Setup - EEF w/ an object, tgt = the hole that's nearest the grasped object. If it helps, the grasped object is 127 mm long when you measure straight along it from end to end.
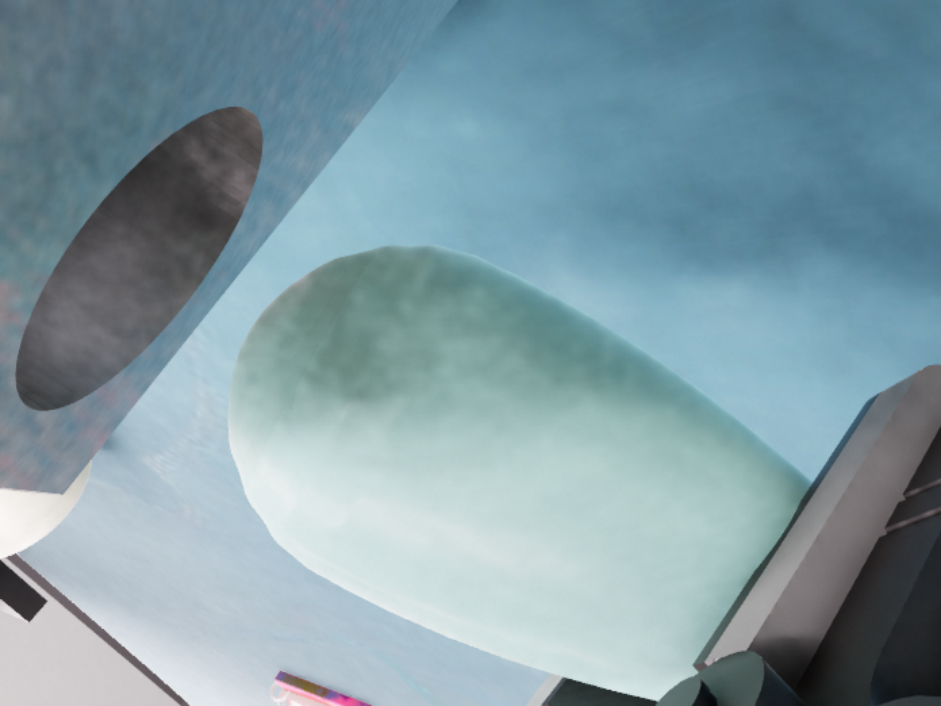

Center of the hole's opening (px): [153, 261]
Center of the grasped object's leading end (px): [248, 334]
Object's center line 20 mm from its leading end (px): [451, 439]
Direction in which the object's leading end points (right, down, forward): [-0.87, -0.47, -0.13]
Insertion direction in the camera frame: [-0.83, -0.56, -0.04]
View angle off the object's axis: 82 degrees
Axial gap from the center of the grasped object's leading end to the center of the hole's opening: 12.3 mm
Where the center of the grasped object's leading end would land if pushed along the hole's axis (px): [128, 254]
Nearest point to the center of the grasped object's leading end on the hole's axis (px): [264, 335]

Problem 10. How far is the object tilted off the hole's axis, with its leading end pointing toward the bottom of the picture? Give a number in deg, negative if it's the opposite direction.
6

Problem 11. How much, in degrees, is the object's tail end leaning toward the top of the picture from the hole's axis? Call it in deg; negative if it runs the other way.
6

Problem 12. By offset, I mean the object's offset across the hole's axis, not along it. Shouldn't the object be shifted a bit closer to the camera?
No

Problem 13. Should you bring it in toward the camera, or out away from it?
Out away from it

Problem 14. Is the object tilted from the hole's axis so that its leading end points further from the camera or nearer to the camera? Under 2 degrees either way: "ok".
Nearer

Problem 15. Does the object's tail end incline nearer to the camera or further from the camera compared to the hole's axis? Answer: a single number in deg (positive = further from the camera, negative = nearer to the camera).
4
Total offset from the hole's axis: 6.2 mm
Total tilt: 7 degrees
